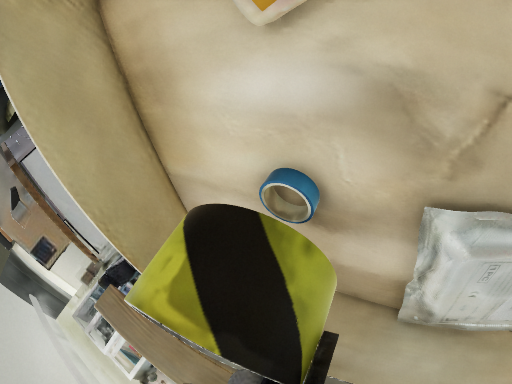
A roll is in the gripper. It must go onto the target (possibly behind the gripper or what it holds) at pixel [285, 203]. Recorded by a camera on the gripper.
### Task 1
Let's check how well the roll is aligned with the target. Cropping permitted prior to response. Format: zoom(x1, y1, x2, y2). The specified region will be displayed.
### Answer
zoom(90, 114, 360, 384)
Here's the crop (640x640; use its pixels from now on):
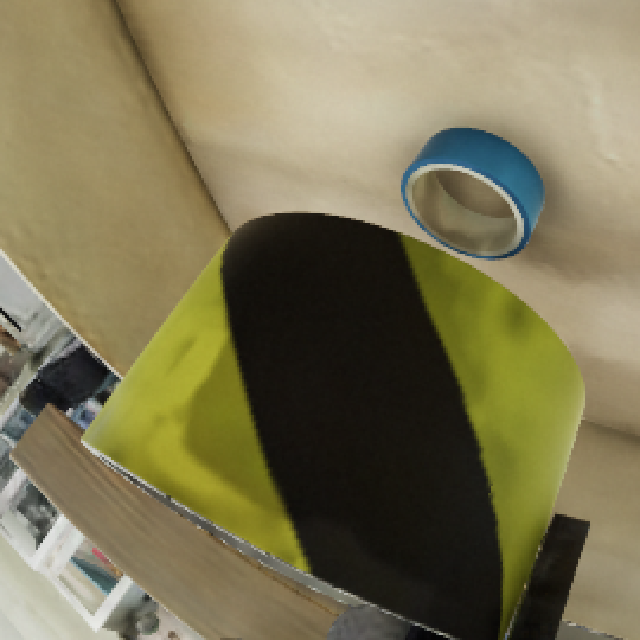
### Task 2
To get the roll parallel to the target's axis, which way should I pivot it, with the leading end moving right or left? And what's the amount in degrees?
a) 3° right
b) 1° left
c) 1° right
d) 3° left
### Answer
a
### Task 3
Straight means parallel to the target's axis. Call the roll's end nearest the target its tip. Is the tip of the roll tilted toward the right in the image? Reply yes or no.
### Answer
no
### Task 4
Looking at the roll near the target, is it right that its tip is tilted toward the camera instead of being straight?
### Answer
No
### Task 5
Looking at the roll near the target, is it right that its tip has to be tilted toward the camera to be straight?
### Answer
Yes
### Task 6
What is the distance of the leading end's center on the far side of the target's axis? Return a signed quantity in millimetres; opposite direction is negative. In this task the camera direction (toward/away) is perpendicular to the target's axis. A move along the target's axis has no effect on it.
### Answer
8
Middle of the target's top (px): (463, 212)
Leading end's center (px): (391, 353)
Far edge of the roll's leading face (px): (358, 407)
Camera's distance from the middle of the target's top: 14.0 cm
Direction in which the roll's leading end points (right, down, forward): [0.40, -0.65, 0.64]
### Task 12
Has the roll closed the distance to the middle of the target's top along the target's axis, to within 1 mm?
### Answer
No
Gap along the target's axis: 37 mm
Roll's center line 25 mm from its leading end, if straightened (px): (333, 448)
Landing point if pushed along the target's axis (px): (461, 233)
